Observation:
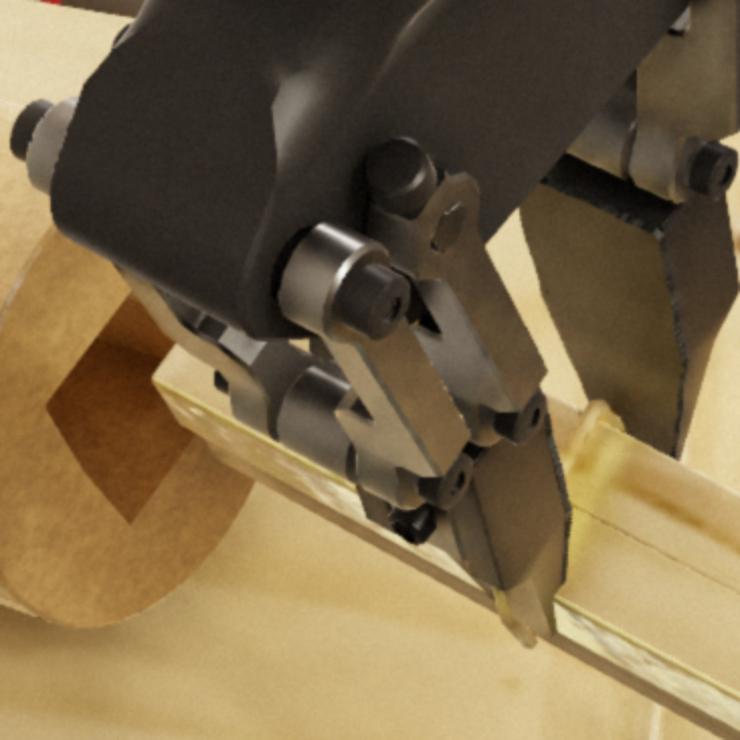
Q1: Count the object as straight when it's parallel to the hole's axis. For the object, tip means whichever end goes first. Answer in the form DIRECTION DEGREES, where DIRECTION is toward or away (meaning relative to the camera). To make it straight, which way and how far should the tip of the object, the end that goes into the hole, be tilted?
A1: away 7.4
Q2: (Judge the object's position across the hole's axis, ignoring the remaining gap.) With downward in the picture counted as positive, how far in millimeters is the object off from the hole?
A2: -10 mm
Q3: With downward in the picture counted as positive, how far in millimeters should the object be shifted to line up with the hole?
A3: +10 mm
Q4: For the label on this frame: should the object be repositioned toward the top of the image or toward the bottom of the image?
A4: Bottom
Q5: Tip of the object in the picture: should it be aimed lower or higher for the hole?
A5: lower
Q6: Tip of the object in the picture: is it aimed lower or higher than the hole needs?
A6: higher
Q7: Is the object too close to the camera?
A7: No.
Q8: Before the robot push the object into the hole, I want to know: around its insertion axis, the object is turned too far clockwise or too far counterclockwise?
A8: Too far counterclockwise
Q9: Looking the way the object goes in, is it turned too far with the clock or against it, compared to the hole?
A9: Against it
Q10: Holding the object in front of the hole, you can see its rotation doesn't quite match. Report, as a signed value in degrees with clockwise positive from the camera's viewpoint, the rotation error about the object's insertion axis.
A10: -8.4 degrees
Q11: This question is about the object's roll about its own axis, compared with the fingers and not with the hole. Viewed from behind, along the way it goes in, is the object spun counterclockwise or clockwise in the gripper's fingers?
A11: counterclockwise
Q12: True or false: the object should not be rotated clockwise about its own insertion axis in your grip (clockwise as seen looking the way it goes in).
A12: False
